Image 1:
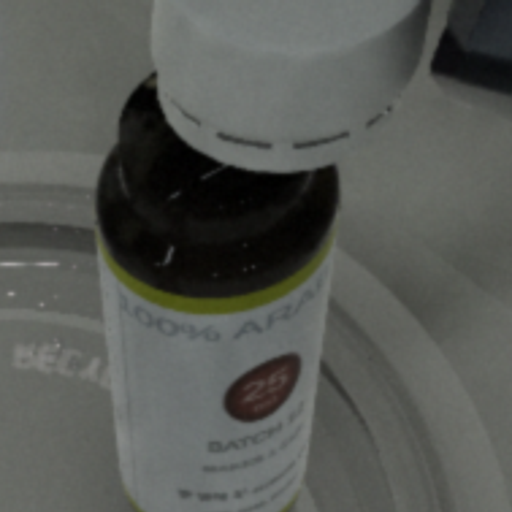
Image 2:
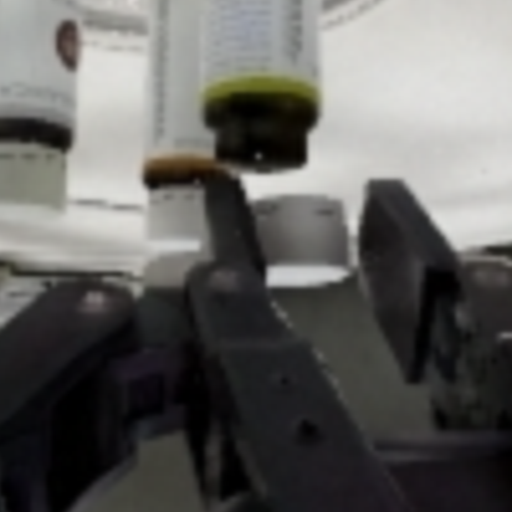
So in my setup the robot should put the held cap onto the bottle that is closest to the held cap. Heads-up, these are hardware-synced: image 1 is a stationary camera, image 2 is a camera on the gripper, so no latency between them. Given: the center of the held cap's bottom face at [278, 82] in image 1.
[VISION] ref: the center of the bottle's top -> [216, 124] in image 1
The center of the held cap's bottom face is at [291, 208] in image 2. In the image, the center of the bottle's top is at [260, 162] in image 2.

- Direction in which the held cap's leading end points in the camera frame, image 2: [0.01, -0.95, 0.31]
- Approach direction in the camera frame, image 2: [0.04, -0.97, 0.25]
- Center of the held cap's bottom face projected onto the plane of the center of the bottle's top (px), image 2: [290, 164]

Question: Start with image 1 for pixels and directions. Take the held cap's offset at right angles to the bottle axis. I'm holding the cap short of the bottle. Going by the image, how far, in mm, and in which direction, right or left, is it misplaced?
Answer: 5.3 mm, right
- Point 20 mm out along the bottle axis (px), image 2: [259, 262]
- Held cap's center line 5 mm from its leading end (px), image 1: [284, 38]
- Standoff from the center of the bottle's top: 8.9 mm
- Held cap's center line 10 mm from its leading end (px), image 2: [293, 258]

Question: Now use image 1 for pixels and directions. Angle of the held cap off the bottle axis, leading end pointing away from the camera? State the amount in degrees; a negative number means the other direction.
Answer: -2

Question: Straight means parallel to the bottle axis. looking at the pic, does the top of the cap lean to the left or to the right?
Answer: right

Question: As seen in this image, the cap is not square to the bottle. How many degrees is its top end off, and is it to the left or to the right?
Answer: 3 degrees, to the right

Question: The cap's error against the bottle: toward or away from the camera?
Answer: Toward

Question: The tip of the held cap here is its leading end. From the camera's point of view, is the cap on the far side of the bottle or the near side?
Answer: The near side
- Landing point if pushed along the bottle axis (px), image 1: [273, 152]

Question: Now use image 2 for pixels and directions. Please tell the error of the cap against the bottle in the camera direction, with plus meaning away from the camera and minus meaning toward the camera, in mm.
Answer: +1.9 mm

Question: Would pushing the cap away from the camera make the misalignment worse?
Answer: Yes

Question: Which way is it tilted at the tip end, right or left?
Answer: left
